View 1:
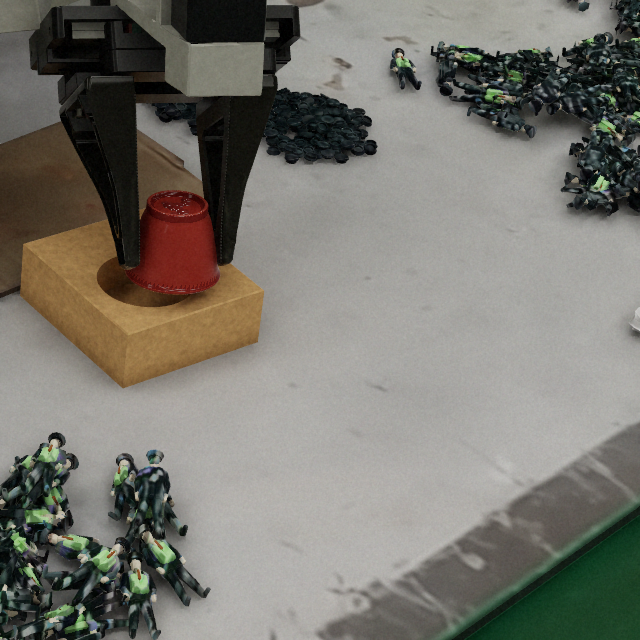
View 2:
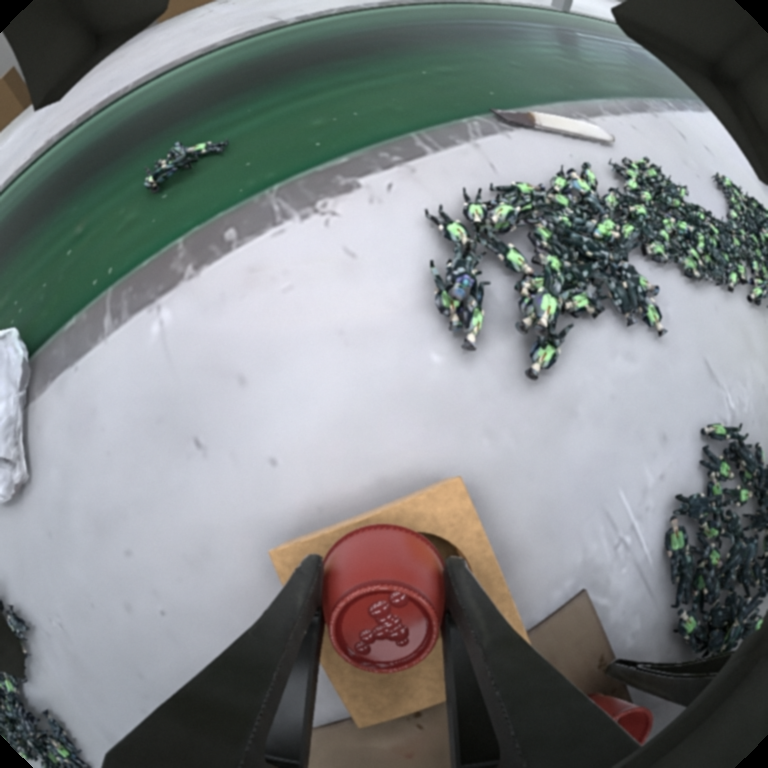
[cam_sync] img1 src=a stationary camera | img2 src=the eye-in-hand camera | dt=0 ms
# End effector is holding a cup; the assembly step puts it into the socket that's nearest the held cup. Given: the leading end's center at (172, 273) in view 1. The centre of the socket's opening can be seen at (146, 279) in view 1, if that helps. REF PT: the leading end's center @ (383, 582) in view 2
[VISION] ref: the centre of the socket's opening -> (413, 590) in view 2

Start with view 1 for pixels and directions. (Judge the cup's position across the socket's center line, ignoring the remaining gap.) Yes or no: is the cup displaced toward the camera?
Yes
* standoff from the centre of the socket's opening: 5.4 mm
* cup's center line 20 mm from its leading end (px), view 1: (175, 229)
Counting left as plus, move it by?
10.5 mm
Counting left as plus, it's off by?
-10.5 mm
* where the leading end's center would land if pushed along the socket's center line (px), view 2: (383, 578)
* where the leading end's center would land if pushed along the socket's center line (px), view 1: (171, 284)
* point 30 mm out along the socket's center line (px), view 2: (424, 624)
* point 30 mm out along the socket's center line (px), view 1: (151, 217)
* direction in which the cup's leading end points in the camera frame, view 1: [-0.09, 0.89, 0.46]
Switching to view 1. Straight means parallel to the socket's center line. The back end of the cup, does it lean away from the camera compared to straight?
Yes
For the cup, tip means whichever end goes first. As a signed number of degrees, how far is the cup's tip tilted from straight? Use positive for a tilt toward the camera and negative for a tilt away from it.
+6°
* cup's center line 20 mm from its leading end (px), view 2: (383, 611)
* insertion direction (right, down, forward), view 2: [-0.01, 0.28, 0.96]
